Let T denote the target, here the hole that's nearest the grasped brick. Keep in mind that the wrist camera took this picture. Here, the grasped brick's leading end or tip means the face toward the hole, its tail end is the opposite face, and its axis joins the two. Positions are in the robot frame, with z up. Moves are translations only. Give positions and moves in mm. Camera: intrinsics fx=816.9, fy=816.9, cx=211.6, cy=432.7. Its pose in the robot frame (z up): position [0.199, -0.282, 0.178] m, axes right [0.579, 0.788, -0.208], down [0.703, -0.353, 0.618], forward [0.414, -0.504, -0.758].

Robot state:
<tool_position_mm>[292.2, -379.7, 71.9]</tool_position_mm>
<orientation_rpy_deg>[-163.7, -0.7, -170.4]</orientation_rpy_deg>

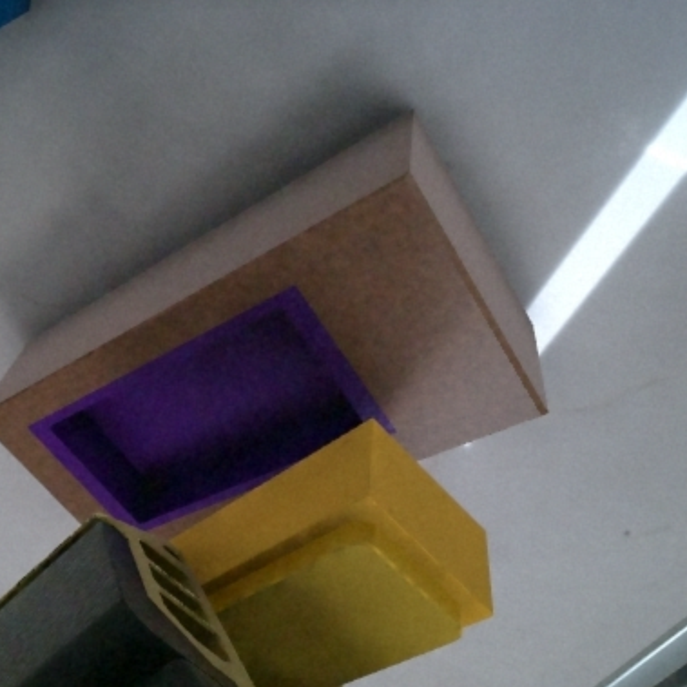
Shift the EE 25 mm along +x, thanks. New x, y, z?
[317.2, -379.7, 71.9]

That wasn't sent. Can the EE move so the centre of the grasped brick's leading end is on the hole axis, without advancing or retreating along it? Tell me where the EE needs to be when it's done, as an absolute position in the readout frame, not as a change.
[278.3, -401.5, 71.9]
